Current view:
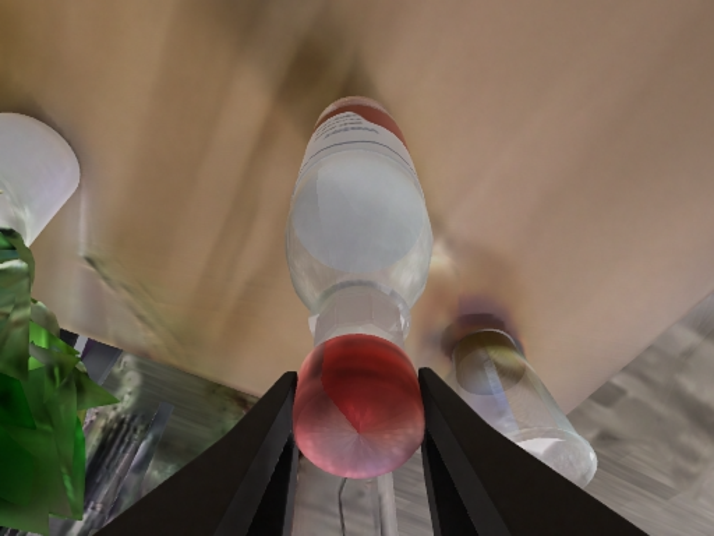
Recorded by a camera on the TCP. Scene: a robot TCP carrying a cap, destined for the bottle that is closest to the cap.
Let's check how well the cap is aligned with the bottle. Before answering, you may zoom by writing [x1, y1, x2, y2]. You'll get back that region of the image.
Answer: [240, 290, 430, 480]
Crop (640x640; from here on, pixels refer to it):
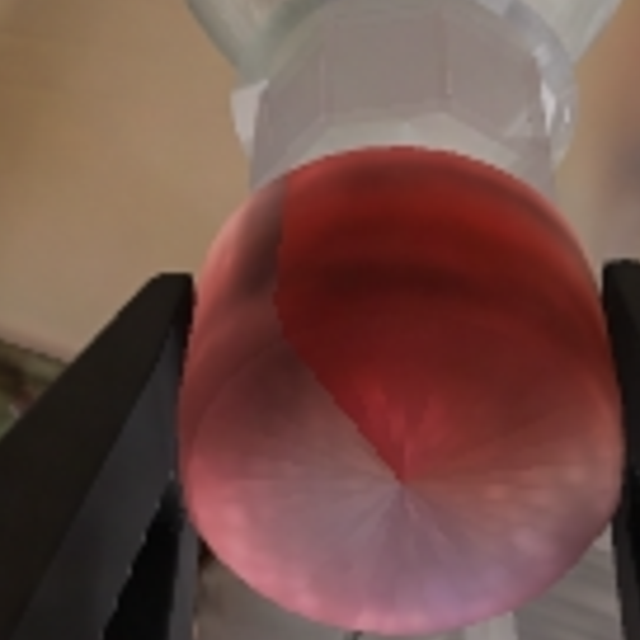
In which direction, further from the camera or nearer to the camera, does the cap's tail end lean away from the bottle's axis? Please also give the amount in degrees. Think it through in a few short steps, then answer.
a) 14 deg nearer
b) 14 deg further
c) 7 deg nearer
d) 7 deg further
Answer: If it were straight, the cap would be seen about 47° from end-on
It's seen about 40° from end-on
Its tail end leans 47 - 40 = 7° nearer to the camera, so its leading end points further from the camera
So: c
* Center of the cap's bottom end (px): (399, 318)
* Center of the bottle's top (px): (406, 222)
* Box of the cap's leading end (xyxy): [196, 147, 599, 471]
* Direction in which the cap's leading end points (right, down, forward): [-0.02, -0.42, 0.91]
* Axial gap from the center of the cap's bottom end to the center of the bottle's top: 9.1 mm
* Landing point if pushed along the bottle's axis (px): (397, 236)
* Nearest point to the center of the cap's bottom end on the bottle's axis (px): (408, 304)
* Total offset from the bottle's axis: 1.7 mm
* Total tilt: 7 deg
